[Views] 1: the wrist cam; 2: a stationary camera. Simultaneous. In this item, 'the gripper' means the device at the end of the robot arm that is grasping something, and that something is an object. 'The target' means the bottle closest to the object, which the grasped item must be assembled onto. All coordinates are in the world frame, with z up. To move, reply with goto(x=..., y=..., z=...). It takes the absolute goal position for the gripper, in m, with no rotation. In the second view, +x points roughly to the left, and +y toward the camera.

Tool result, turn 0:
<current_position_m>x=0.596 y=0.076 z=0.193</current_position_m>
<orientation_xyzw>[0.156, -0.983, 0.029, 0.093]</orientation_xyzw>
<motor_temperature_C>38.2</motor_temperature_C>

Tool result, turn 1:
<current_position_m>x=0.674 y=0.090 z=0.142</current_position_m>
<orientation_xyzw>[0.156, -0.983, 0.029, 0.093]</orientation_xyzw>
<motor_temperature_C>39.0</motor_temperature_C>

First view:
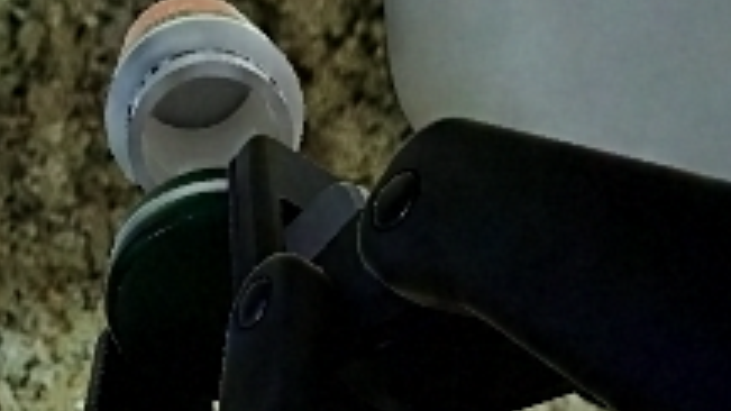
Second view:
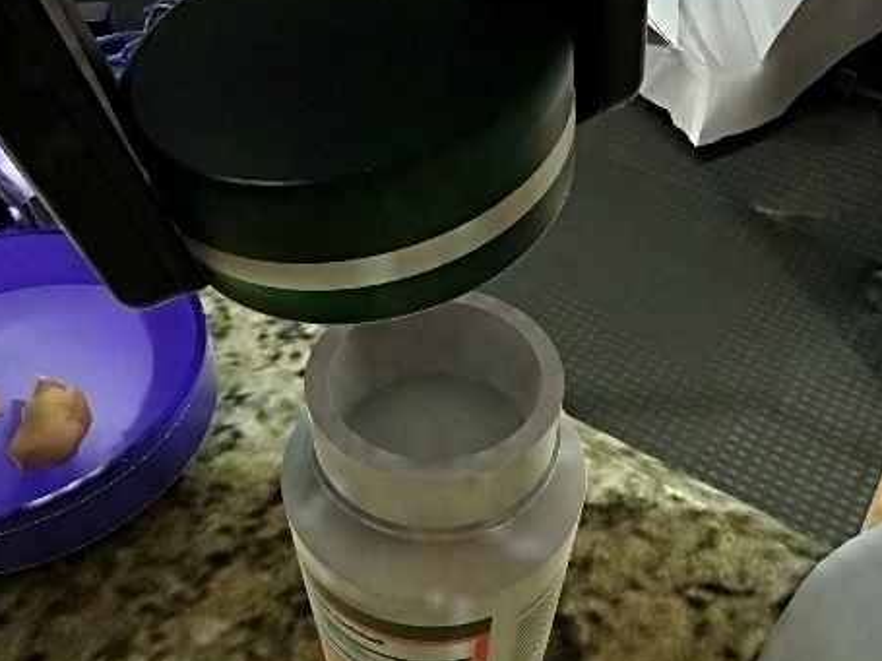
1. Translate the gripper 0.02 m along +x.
goto(x=0.694, y=0.090, z=0.142)

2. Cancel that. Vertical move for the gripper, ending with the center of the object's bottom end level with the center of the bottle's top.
goto(x=0.674, y=0.090, z=0.103)

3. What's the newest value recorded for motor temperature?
39.0 C

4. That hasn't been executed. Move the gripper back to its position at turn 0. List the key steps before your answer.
Now at x=0.674 y=0.090 z=0.142
Move by x=-0.078 y=-0.014 z=0.051
x: 0.674 - 0.078 = 0.596
y: 0.090 - 0.014 = 0.076
z: 0.142 + 0.051 = 0.193
Final answer: goto(x=0.596, y=0.076, z=0.193)
